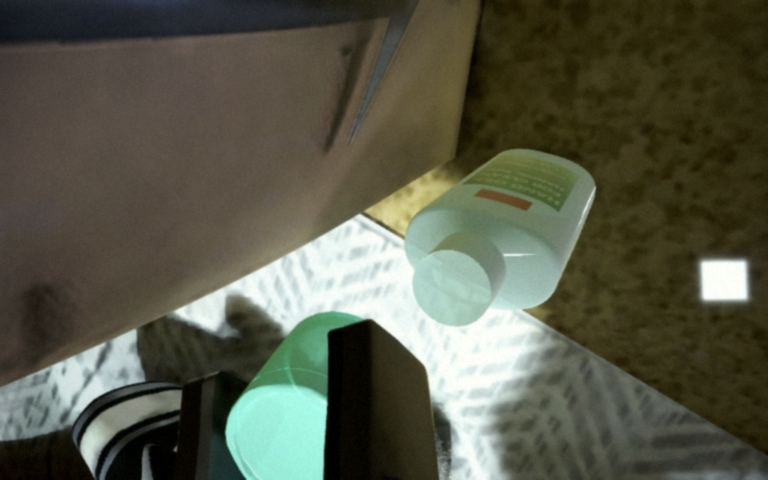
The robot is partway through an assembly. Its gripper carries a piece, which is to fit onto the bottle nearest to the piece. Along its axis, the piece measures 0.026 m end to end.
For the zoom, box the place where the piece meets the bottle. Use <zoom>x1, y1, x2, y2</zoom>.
<zoom>190, 120, 540, 470</zoom>
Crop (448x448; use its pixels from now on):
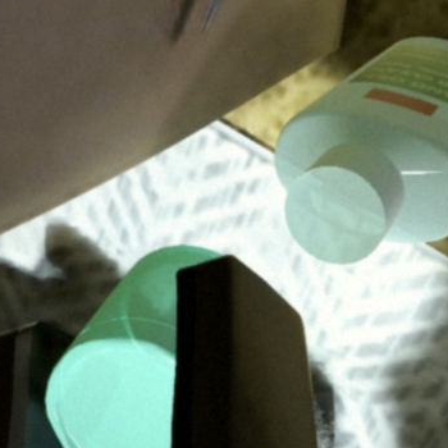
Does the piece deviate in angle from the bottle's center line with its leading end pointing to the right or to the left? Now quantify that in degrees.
left, 10 degrees
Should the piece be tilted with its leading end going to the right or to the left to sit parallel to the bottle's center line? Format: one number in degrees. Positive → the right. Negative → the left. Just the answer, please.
+10
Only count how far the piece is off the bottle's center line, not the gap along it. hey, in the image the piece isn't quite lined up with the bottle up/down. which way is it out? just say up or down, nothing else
down
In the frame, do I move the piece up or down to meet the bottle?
up
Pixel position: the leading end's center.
(193, 314)
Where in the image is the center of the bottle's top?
(333, 216)
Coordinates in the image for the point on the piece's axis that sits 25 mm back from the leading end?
(134, 418)
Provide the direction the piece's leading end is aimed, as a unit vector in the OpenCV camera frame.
[0.22, -0.33, 0.92]
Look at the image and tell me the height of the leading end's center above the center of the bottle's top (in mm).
29.0 mm
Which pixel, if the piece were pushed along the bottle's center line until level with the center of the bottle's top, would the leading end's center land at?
(266, 238)
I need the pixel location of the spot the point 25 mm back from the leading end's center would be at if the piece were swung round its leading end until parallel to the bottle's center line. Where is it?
(101, 408)
